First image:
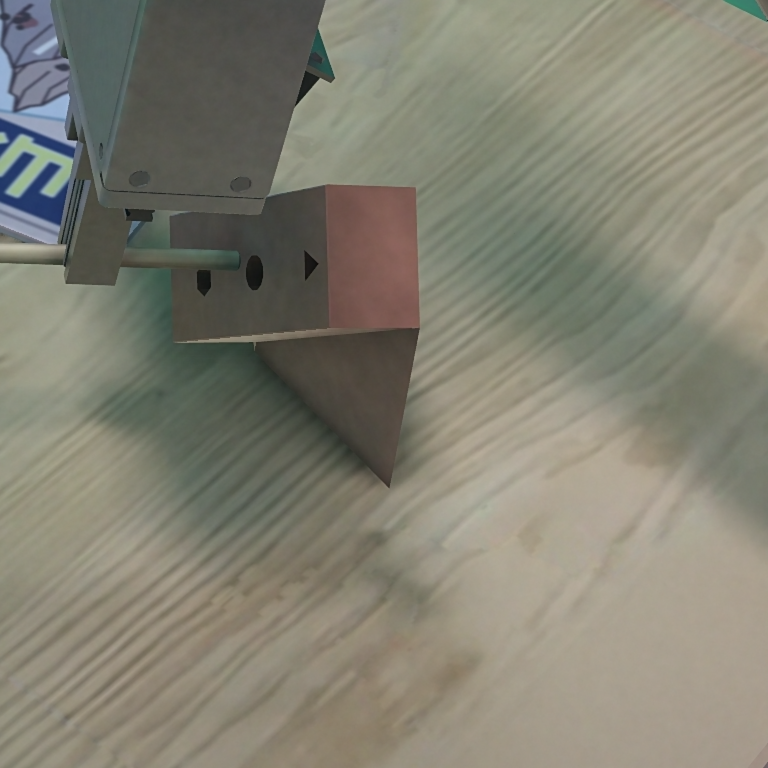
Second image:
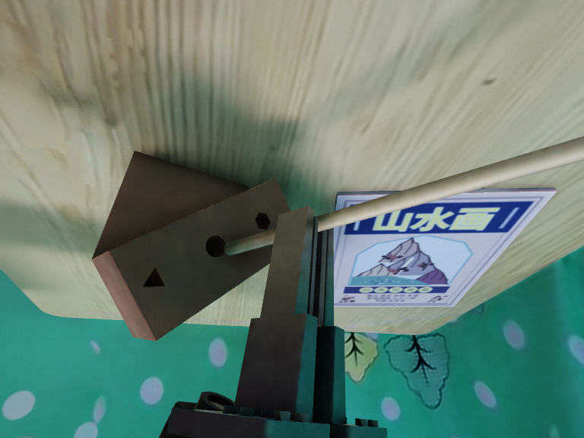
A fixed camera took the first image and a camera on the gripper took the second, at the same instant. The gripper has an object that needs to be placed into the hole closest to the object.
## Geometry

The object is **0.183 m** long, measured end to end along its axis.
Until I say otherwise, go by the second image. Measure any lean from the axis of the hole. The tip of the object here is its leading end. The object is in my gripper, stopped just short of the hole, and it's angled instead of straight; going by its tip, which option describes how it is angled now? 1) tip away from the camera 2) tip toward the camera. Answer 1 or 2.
2

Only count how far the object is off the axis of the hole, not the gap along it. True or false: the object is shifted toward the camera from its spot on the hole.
False

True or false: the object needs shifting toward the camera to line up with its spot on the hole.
True

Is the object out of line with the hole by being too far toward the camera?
No

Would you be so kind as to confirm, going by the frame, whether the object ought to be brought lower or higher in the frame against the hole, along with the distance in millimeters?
Higher, 3.1 mm

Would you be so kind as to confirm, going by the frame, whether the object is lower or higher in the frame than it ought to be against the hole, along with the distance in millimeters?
Lower, 3.1 mm

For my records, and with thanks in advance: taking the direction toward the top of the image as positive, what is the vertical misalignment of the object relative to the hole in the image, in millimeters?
-3.1 mm
